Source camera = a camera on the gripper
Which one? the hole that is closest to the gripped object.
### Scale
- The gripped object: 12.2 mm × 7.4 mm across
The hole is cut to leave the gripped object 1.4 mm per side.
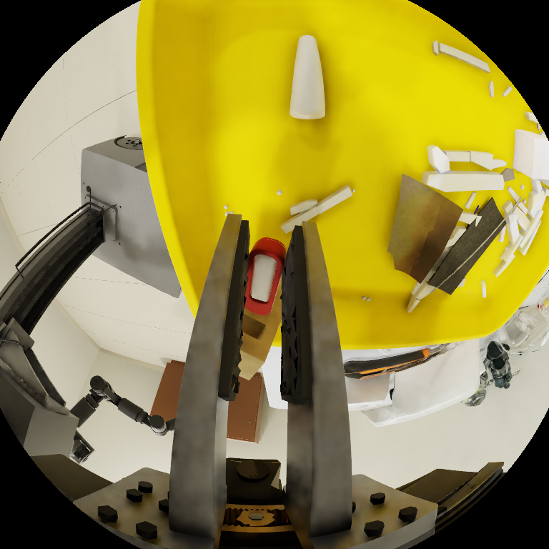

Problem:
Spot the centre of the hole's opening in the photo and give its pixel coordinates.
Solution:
(250,326)

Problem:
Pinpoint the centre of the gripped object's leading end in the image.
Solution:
(258,308)

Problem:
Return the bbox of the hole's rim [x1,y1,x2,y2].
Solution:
[232, 312, 267, 340]

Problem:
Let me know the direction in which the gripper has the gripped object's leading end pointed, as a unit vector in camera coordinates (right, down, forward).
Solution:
[-0.16, 0.65, 0.74]

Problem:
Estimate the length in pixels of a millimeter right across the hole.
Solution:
2.0

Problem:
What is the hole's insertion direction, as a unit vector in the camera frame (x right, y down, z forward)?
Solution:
[-0.34, 0.68, 0.65]

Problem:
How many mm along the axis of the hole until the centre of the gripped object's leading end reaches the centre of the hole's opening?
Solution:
14 mm

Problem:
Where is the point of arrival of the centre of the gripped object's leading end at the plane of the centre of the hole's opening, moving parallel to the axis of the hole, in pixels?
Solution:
(251,323)

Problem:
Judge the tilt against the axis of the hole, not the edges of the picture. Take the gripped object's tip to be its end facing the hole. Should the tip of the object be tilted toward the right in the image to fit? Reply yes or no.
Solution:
no

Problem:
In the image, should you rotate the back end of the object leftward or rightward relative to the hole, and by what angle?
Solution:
Rightward, 8.5°

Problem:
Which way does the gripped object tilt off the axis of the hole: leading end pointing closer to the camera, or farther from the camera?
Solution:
Farther

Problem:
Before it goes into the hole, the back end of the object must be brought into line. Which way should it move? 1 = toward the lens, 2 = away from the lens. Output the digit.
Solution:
2

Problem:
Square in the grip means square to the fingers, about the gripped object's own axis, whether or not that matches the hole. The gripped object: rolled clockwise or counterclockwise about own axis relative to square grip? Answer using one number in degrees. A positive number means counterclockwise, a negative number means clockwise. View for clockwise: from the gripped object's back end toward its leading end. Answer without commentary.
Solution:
-13.6

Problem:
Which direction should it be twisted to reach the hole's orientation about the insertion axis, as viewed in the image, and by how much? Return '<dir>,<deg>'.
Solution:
clockwise,6.1

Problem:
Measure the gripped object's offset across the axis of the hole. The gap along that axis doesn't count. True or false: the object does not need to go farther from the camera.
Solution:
True

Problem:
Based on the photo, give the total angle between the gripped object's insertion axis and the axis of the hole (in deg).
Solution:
12.0
